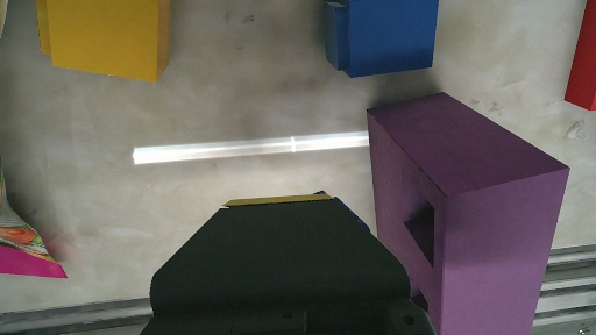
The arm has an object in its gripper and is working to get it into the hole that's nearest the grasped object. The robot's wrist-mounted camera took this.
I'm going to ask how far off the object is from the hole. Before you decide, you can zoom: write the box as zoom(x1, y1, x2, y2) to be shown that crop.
zoom(300, 130, 480, 310)
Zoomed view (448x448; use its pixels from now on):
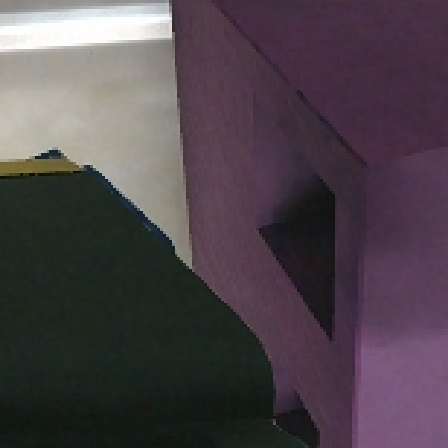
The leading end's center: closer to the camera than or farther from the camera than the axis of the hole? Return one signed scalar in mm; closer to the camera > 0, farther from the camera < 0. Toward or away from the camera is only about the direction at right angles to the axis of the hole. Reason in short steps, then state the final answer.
Leading end at [122, 253], hole at [290, 215]
Gap along the axis ≈ 30.2 mm
Pushed straight in, it lands at [282, 215]
Its miss has a component of 8.5 px farther from the camera
Scale that way ≈ 1.77 px/mm
Offset = 8.5 / 1.77 = 4.8 mm
=> -4.8
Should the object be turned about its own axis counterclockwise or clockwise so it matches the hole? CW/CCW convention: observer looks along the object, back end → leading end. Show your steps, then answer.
Across its leading end, its midline runs from [80, 211] to [170, 301]
Matched to the hole, that would run from [80, 217] to [171, 294]
So it's rolled about 7° clockwise
=> counterclockwise
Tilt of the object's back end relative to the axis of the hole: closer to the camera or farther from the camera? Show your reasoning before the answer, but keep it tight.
If it were straight, the object would be seen about 82° from end-on
It's seen about 61° from end-on
Its back end leans 82 - 61 = 21° closer to the camera, so its leading end points farther from the camera
=> closer
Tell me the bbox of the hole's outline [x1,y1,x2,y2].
[252, 94, 335, 345]
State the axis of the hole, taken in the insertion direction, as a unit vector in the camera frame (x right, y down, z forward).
[0.97, -0.22, 0.04]
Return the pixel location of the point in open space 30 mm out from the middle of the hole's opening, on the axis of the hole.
[127, 253]
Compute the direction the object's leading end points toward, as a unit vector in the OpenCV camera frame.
[0.86, -0.28, 0.42]
